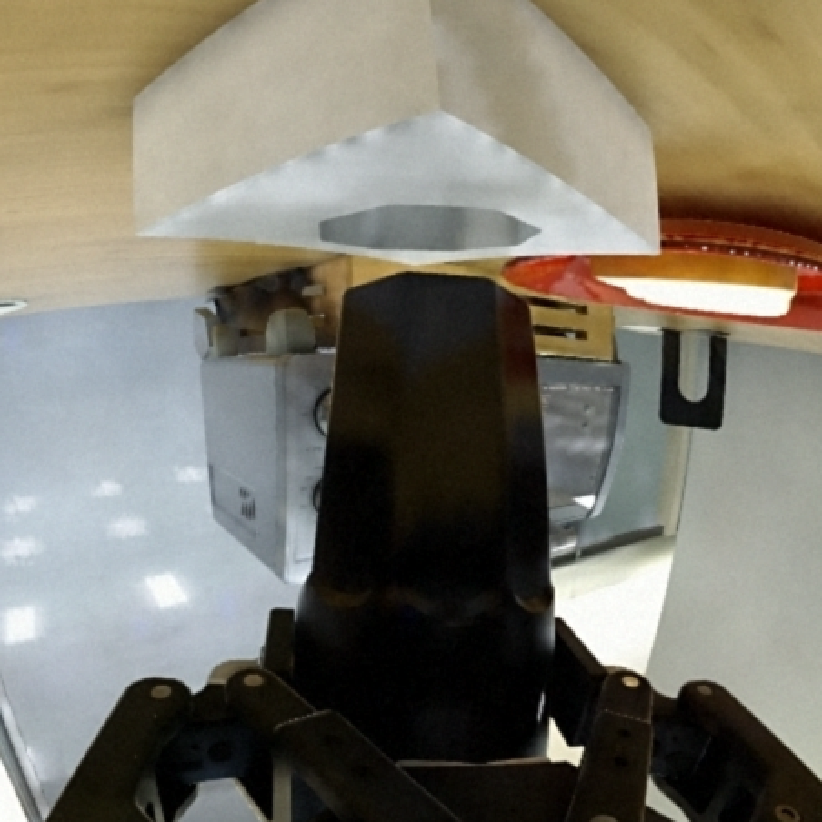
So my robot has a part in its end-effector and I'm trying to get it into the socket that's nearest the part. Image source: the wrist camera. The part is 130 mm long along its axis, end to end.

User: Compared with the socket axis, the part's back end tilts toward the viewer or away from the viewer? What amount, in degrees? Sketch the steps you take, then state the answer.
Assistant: If it were straight, the part would be seen about 85° from end-on
It's seen about 69° from end-on
Its back end leans 85 - 69 = 16° toward the viewer, so its leading end points away from the viewer
=> toward, 16°
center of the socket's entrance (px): (426, 231)
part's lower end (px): (432, 306)
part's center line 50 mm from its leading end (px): (431, 483)
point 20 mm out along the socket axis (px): (428, 304)
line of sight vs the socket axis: 78°
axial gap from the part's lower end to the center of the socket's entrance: 19.6 mm
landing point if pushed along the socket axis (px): (430, 238)
